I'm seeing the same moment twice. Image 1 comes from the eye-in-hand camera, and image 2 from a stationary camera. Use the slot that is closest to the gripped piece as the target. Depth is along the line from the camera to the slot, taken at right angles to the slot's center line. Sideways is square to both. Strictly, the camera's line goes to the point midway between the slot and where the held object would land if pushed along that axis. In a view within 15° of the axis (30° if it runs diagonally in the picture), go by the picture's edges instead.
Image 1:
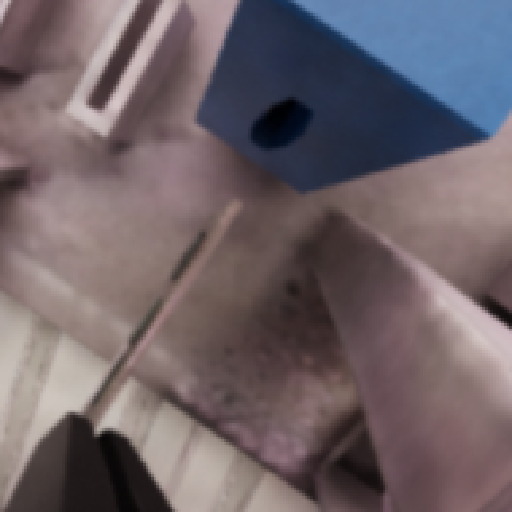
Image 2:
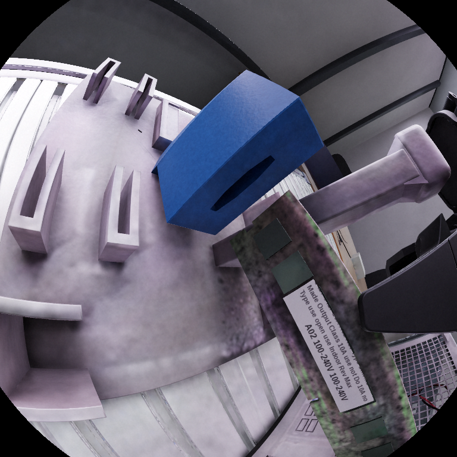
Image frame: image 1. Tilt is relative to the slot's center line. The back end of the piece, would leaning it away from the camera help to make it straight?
Yes
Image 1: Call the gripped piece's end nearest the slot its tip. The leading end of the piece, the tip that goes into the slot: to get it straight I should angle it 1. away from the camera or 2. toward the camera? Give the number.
2
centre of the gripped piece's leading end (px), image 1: (223, 211)
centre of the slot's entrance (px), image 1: (276, 128)
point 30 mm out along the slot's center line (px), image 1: (184, 265)
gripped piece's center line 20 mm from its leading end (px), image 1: (164, 300)
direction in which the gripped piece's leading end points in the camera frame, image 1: [0.54, -0.84, -0.07]
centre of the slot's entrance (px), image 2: (241, 185)
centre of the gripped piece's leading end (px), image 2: (258, 216)
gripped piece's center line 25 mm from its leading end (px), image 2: (292, 273)
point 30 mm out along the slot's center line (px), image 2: (273, 243)
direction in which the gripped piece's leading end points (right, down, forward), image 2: [-0.38, -0.77, 0.51]
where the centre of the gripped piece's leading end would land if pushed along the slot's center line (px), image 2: (241, 185)
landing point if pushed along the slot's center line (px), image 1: (277, 130)
